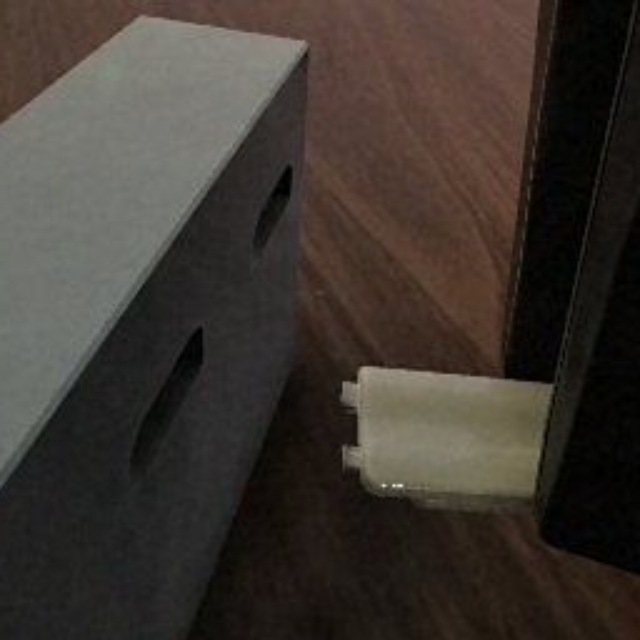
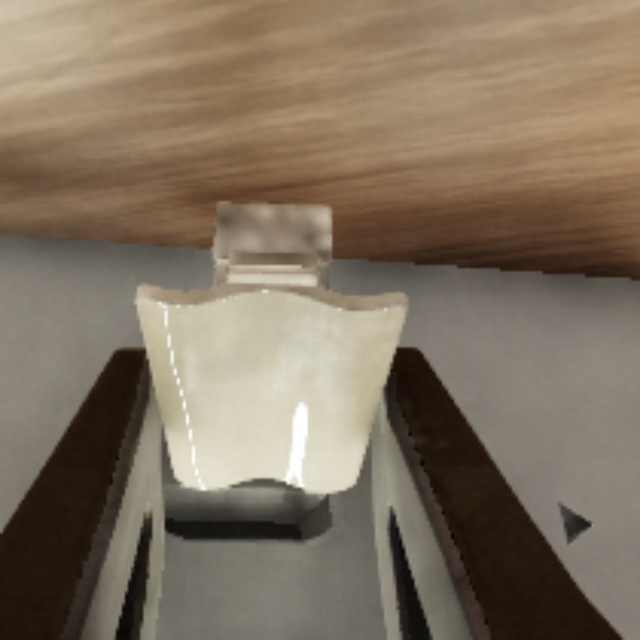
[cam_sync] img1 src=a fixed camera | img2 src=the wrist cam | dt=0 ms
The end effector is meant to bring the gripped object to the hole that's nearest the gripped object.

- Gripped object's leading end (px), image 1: (342, 425)
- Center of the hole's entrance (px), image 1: (170, 399)
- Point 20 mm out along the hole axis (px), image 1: (349, 428)
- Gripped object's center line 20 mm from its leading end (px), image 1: (519, 440)
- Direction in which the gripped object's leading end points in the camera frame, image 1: [-0.99, -0.07, -0.13]
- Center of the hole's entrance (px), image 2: (244, 513)
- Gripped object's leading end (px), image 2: (265, 479)
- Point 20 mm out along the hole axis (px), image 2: (268, 477)
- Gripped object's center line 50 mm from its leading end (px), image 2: (270, 318)
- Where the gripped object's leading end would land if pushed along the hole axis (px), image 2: (242, 513)
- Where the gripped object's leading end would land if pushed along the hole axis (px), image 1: (171, 397)
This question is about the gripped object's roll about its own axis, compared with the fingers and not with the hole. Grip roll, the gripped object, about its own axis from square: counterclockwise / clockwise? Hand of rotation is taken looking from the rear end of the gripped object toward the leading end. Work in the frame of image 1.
Clockwise
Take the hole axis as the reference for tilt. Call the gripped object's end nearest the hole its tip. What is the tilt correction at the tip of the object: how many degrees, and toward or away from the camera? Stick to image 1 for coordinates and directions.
8° away from the camera
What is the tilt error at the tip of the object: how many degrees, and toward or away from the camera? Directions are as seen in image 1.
8° toward the camera
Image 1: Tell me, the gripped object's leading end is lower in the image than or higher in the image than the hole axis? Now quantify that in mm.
Higher, 0.2 mm
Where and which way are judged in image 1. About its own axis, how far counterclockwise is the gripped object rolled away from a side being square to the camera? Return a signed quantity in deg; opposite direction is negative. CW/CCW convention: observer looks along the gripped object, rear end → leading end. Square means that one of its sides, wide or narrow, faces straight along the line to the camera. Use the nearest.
33
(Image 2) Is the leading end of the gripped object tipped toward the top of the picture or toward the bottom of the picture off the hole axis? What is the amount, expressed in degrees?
Down, 1 degree
